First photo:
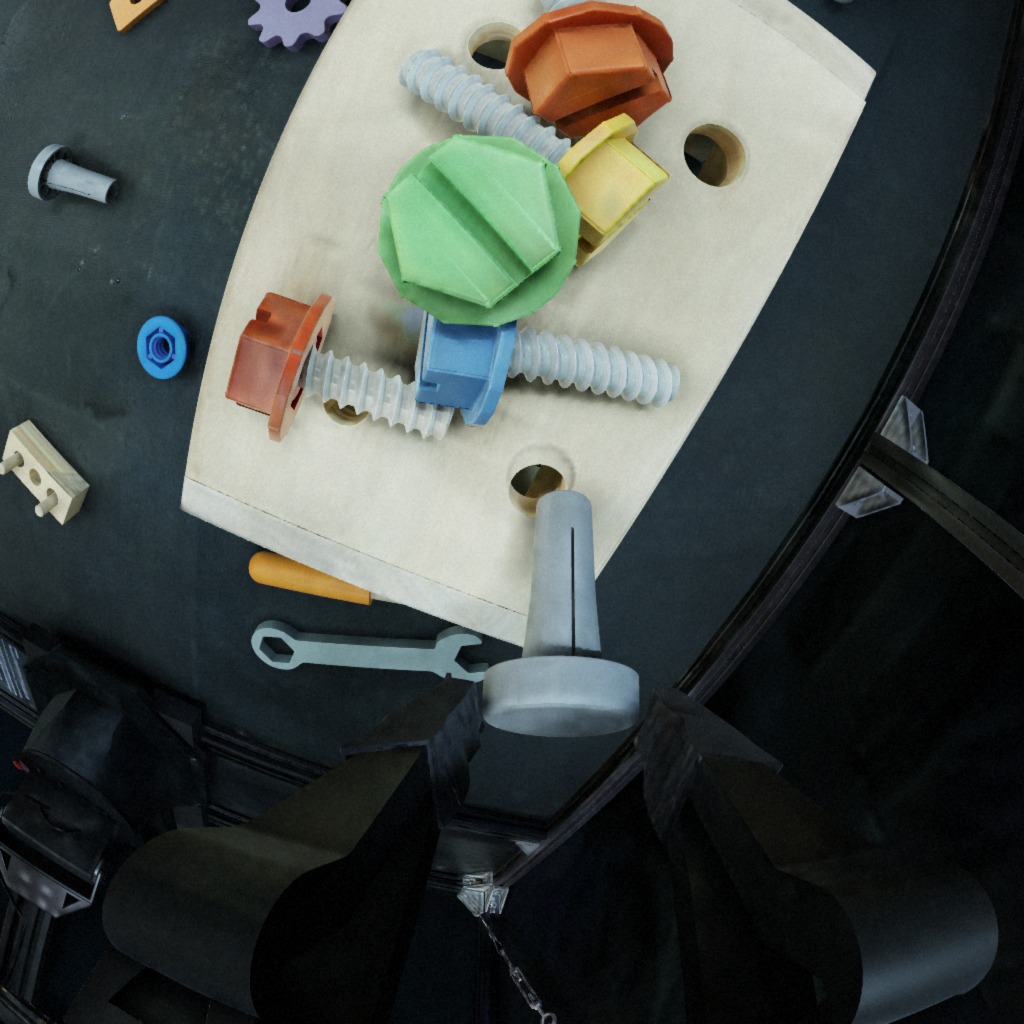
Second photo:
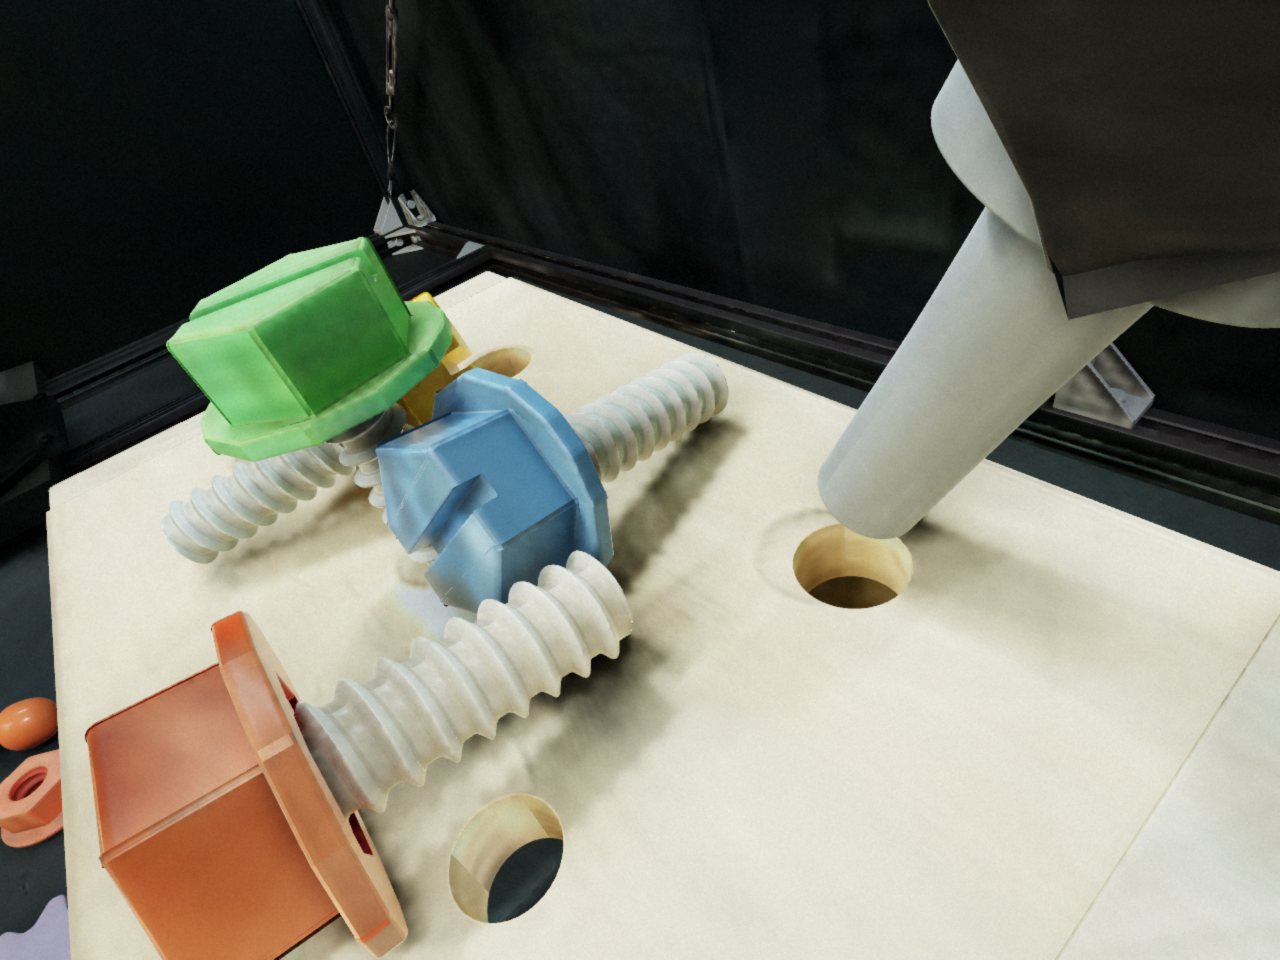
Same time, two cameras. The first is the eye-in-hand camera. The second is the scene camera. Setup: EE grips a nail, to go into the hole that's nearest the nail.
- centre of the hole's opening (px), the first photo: (537, 491)
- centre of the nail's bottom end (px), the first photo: (563, 505)
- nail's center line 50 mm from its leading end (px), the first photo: (560, 701)
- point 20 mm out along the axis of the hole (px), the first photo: (542, 528)
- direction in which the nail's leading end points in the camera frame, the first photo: [0.06, -0.82, 0.57]
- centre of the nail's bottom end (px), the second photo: (866, 494)
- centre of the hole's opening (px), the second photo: (851, 562)
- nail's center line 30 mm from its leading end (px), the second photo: (1005, 327)
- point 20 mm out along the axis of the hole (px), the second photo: (848, 446)
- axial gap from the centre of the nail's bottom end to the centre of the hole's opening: 7 mm
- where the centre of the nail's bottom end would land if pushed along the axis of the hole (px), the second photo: (866, 531)
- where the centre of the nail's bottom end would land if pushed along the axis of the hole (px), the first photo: (561, 493)
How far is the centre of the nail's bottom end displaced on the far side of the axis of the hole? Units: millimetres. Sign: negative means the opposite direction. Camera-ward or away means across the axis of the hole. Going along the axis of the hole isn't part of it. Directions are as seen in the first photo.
+2
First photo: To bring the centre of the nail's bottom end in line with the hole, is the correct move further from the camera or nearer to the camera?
nearer
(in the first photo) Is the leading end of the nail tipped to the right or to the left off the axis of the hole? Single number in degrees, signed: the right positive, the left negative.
+9
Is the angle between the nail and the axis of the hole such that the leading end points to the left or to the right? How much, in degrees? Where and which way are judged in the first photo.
right, 9°
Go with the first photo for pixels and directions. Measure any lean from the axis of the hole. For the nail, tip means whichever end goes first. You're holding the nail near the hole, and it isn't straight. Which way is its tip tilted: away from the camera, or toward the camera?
toward
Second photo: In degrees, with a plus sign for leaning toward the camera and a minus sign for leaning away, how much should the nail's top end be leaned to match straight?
-11°
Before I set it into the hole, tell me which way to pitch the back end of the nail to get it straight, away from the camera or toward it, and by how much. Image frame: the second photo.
Away from the camera by 11°
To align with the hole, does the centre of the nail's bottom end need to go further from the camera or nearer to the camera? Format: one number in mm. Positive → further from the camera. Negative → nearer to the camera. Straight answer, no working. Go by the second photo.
-6
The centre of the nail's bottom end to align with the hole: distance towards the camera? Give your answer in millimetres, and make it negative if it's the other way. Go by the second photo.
+6
